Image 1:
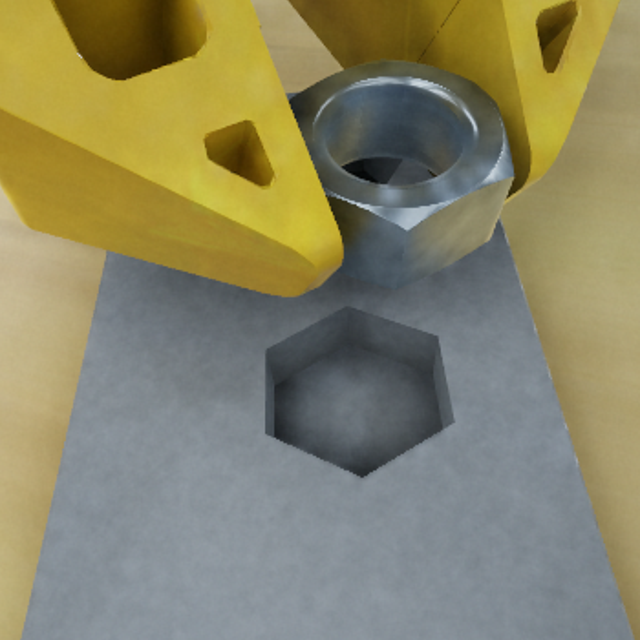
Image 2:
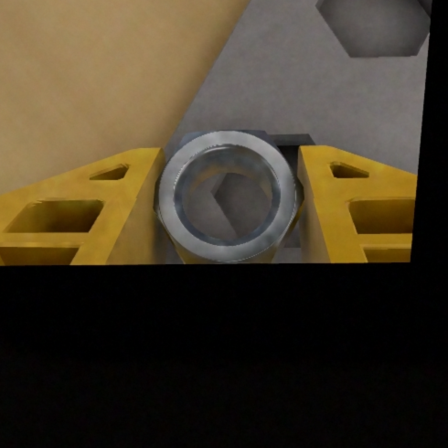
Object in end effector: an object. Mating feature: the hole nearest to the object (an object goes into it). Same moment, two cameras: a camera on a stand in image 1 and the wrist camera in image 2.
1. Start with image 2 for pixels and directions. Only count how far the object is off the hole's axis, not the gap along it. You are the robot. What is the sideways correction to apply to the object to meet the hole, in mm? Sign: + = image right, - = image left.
+9.8 mm
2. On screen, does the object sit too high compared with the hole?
No
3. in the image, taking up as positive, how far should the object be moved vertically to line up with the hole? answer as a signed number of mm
+7.8 mm
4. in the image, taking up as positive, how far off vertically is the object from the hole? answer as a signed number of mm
-7.8 mm
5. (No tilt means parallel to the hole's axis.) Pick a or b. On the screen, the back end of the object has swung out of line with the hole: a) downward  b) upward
b
